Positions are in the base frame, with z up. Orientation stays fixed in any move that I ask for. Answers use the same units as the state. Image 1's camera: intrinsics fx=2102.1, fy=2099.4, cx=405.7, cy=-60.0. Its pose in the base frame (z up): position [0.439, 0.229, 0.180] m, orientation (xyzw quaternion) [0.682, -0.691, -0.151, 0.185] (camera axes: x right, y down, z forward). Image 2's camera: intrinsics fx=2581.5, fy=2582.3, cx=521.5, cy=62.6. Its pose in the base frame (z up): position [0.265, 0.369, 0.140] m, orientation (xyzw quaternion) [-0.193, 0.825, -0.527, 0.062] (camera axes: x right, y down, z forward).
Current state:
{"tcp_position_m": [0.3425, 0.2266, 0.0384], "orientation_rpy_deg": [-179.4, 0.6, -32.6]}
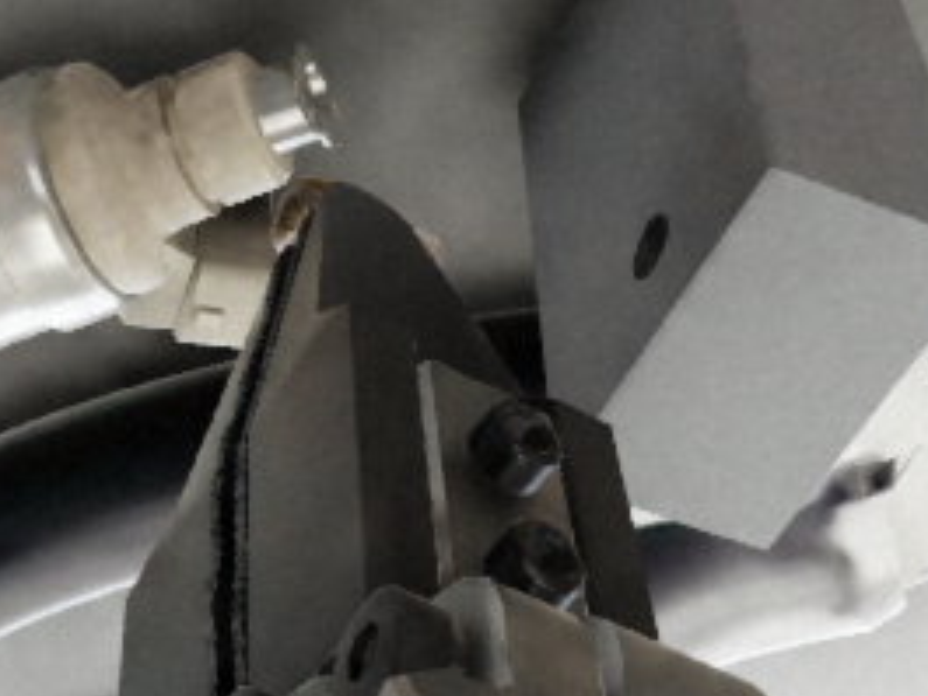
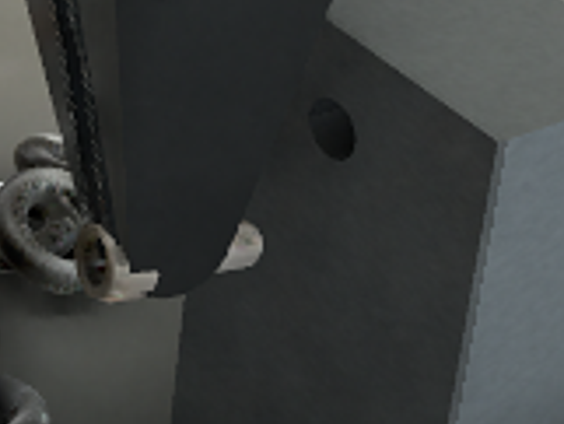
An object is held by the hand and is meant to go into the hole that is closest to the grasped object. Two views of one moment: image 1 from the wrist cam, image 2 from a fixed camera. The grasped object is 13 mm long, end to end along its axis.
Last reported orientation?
[-179.4, 0.6, -32.6]
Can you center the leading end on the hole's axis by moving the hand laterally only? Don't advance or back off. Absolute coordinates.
[0.3507, 0.2228, 0.0397]
